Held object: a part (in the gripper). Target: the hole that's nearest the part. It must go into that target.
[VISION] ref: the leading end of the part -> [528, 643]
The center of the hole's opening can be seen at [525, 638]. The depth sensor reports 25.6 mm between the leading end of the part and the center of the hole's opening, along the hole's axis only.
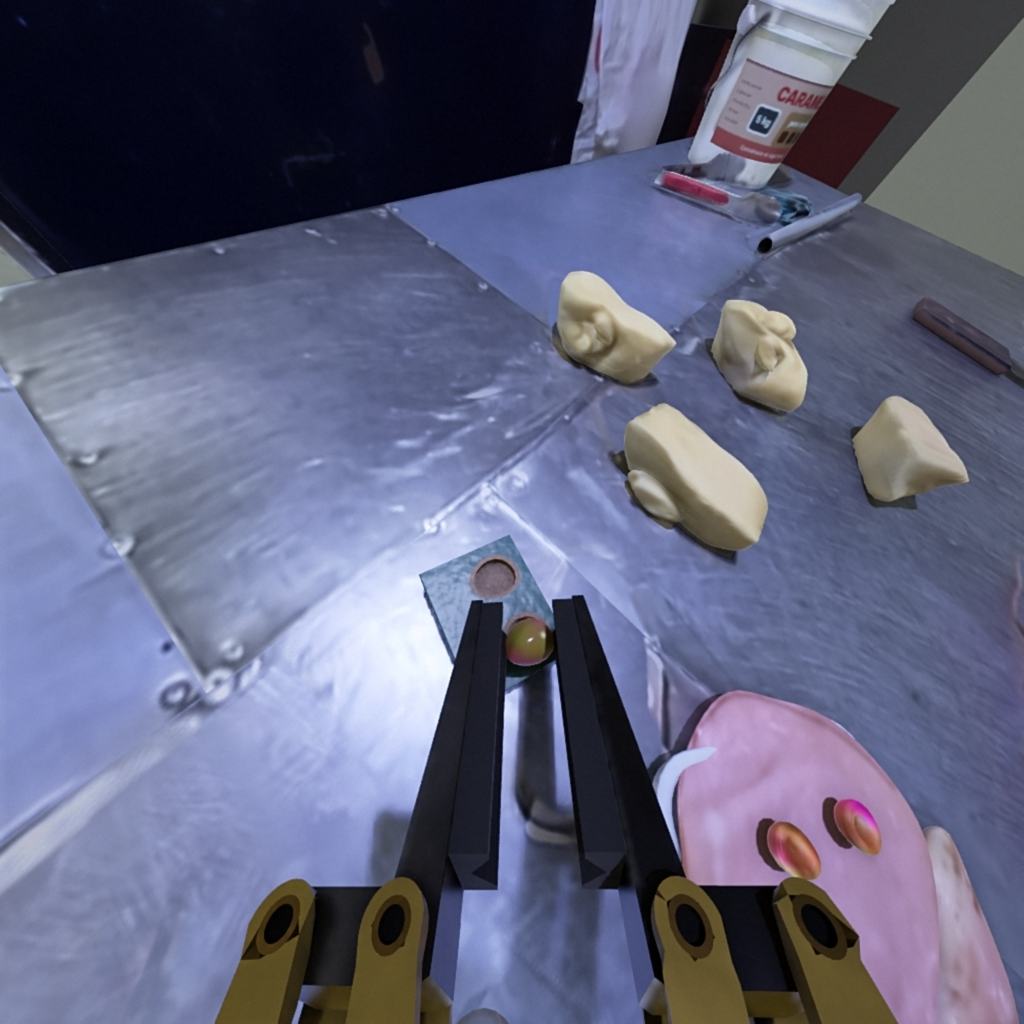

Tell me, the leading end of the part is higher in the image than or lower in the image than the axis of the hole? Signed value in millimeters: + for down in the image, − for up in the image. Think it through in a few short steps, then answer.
Leading end at [528, 643], hole at [525, 638]
Gap along the axis ≈ 25.6 mm
Pushed straight in, it lands at [517, 648]
Its miss has a component of 10.5 px down in the image
Scale that way ≈ 2.27 px/mm
Offset = 10.5 / 2.27 = 4.6 mm
Answer: 4.6
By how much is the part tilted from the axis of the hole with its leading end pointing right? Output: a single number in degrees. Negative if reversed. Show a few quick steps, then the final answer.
Leading end at [528, 643]
10 mm back along its center line: [534, 638]
If it were straight, that would be at [533, 641]
The difference has a component of 0.8 px right
At about 2.62 px/mm, that's 0.8 / 2.62 = 0.3 mm
Its back end leans asin(0.3 / 10) = 2° that way, so its leading end points left
Answer: -2
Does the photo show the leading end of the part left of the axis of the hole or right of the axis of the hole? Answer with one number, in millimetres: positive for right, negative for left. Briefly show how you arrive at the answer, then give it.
Leading end at [528, 643], hole at [525, 638]
Gap along the axis ≈ 25.6 mm
Pushed straight in, it lands at [517, 648]
Its miss has a component of 8.5 px left
Scale that way ≈ 2.07 px/mm
Offset = 8.5 / 2.07 = 4.1 mm
Answer: -4.1
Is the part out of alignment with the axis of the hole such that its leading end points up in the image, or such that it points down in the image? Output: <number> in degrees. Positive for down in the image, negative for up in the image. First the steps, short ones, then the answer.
Leading end at [528, 643]
10 mm back along its center line: [534, 638]
If it were straight, that would be at [533, 641]
The difference has a component of 3.1 px up in the image
At about 2.88 px/mm, that's 3.1 / 2.88 = 1.1 mm
Its back end leans asin(1.1 / 10) = 6° that way, so its leading end points down in the image
Answer: 6
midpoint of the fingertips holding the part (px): [528, 623]
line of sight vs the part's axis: 17 degrees
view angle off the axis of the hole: 13 degrees
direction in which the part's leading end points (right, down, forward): [-0.19, 0.54, 0.82]
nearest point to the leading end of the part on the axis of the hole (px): [537, 631]
